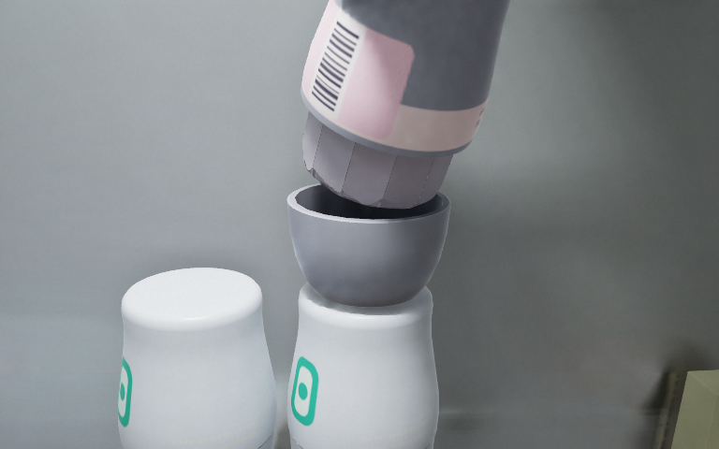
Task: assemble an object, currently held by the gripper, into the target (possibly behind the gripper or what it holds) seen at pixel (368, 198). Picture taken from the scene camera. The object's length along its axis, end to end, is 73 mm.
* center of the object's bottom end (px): [370, 166]
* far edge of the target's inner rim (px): [369, 181]
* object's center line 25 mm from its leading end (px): [391, 97]
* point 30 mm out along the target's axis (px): [371, 106]
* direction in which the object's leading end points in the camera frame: [-0.24, 0.77, 0.58]
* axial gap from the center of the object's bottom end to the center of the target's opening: 11 mm
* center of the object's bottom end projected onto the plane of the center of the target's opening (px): [369, 198]
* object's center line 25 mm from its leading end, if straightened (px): [372, 87]
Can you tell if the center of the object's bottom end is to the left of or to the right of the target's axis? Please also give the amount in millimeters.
0 mm
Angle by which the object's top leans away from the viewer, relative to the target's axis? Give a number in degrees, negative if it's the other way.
-20
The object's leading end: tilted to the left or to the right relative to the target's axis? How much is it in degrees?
left, 13 degrees
